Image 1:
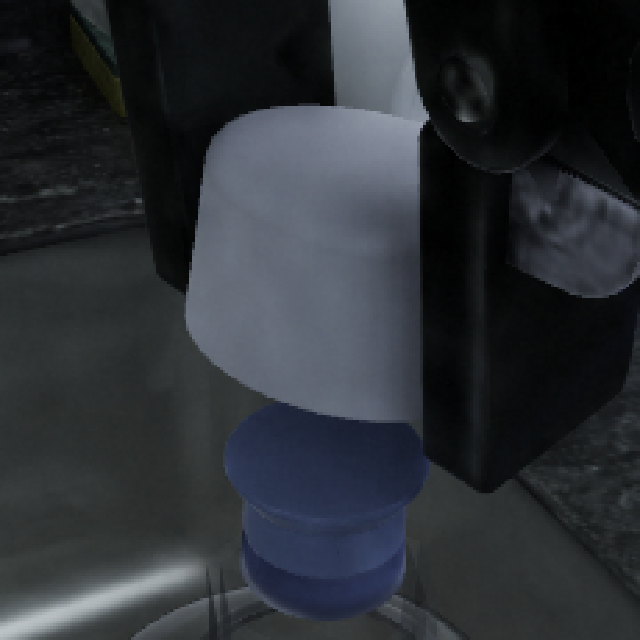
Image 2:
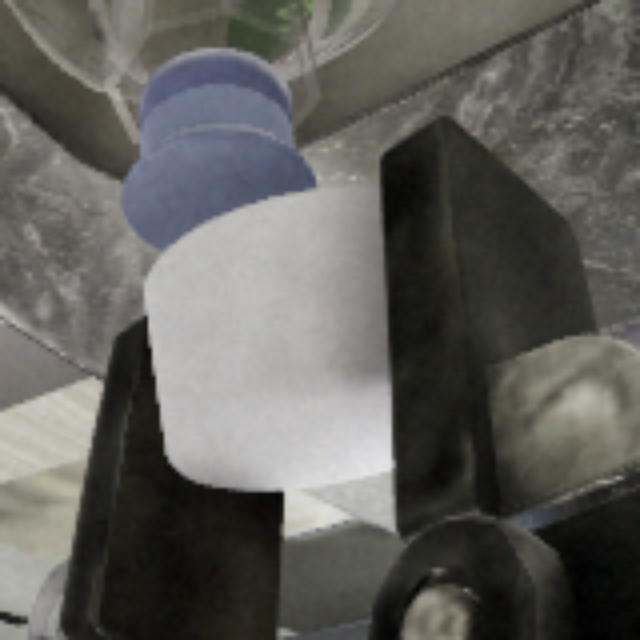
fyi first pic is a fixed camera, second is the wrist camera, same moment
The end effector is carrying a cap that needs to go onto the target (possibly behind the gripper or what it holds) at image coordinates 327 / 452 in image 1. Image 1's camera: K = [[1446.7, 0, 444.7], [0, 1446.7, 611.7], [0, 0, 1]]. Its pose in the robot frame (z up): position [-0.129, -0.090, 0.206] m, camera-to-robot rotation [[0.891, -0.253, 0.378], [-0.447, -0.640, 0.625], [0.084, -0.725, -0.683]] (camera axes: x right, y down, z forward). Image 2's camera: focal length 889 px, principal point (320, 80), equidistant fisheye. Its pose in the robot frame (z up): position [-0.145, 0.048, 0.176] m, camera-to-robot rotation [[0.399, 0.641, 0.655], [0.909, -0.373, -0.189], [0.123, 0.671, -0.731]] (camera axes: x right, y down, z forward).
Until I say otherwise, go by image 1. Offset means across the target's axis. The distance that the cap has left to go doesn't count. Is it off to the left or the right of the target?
right

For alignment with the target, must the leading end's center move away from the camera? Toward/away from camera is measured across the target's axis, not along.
No

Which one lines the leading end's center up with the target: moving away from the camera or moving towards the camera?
Towards

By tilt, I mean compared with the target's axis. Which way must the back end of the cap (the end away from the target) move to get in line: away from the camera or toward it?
Toward it

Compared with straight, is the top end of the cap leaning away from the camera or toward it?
Away

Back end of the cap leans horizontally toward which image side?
Right
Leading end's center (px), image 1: (345, 336)
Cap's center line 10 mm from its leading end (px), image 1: (362, 244)
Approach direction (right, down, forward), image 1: [-0.08, 0.73, 0.68]
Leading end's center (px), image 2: (305, 276)
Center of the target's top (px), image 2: (220, 206)
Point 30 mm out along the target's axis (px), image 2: (241, 476)
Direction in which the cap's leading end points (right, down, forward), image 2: [-0.19, -0.75, 0.63]
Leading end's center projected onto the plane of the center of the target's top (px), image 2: (296, 208)
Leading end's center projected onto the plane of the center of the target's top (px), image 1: (342, 407)

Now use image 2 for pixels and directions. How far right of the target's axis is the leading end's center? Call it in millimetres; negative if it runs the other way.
7.8

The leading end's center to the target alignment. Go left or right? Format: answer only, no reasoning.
Left
